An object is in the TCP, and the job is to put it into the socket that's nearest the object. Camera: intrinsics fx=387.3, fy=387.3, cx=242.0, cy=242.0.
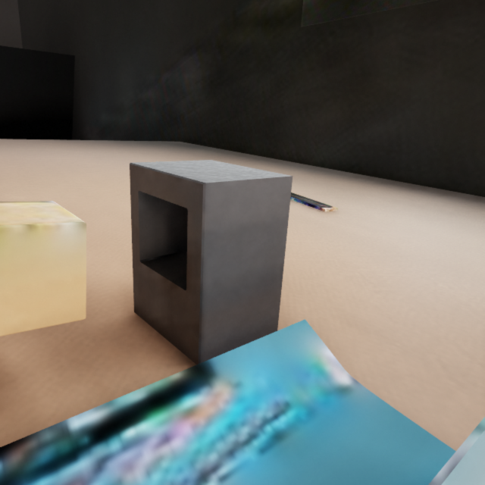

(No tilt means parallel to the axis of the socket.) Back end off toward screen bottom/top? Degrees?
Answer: Toward screen top, 5°
